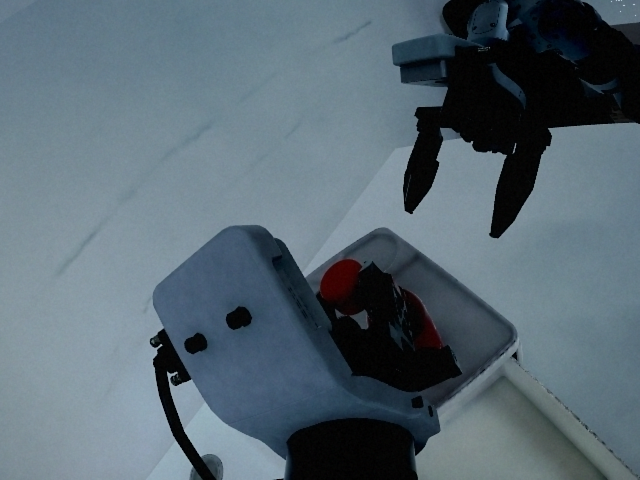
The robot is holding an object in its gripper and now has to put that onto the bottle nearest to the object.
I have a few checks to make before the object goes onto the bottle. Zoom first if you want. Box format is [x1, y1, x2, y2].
[310, 250, 420, 360]
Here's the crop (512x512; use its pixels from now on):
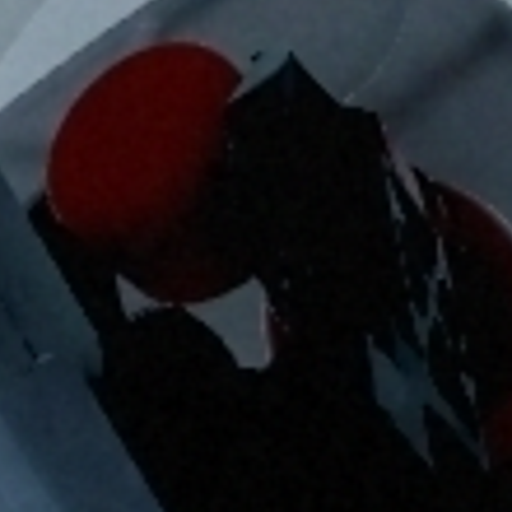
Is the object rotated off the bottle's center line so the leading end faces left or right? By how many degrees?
7° right
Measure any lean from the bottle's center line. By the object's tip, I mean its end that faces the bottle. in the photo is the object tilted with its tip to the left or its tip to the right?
right
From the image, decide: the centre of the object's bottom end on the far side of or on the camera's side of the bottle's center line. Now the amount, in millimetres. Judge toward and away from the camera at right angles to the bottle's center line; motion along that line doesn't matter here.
0 mm
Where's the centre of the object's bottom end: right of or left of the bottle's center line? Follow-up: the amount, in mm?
14 mm left
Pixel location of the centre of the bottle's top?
(307, 168)
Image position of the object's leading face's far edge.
(175, 147)
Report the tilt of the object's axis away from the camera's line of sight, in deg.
47
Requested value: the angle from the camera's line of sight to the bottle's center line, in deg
48
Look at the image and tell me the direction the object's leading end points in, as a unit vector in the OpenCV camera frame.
[0.60, 0.61, 0.52]
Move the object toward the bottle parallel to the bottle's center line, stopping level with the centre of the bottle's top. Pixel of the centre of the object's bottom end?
(227, 226)
